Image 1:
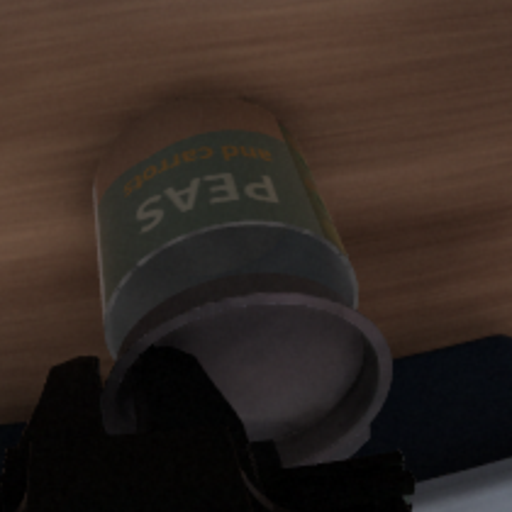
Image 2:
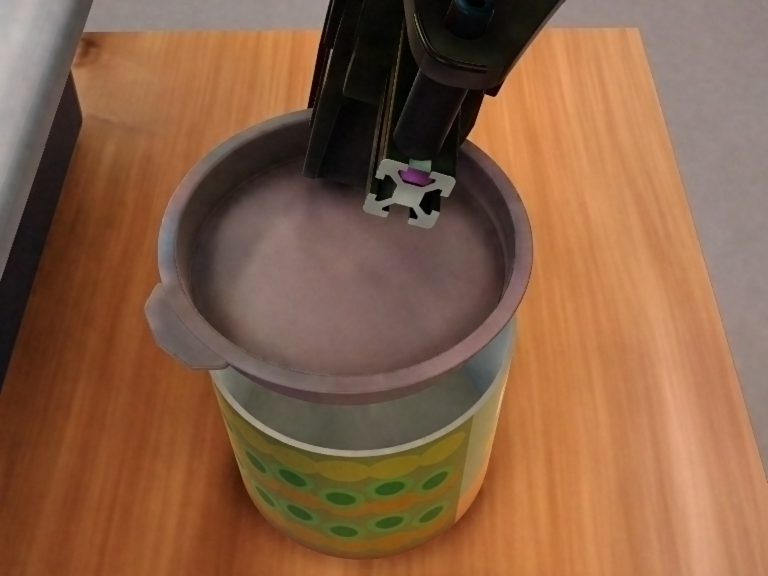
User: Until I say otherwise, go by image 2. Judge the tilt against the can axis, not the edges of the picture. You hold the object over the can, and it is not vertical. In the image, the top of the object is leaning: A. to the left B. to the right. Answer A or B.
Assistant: B
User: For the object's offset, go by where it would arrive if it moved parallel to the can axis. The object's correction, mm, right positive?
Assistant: 1.7 mm
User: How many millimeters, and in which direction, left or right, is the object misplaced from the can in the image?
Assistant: 1.7 mm, left
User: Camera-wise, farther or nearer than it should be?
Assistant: Farther
